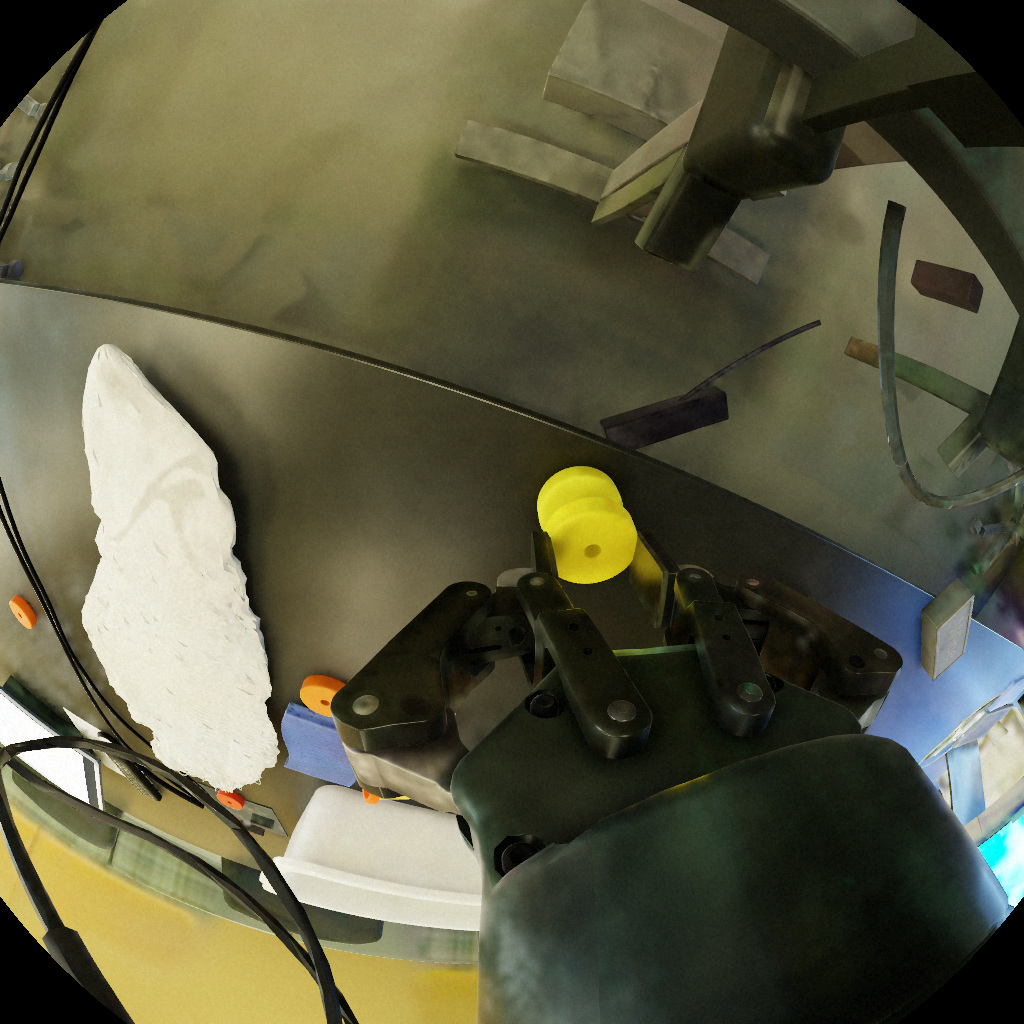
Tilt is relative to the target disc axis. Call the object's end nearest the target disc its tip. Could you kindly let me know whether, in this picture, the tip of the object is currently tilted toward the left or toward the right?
The tip is tilted toward the right.

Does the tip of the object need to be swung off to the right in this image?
No.

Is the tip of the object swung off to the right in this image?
Yes.

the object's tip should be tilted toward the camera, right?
no

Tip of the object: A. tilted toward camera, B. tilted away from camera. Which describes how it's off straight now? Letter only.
A
